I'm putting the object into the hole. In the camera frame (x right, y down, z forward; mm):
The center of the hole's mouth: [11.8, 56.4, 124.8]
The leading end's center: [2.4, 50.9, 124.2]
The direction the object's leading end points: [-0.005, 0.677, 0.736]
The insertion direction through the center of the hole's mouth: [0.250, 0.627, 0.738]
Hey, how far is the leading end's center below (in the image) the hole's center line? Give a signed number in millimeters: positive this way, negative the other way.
-3.9
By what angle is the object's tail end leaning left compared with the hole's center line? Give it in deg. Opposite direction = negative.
-15
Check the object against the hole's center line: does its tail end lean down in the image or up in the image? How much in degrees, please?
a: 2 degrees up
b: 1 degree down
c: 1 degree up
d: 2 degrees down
a
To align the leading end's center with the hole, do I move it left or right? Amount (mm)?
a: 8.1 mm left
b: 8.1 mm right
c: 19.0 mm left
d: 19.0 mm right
b
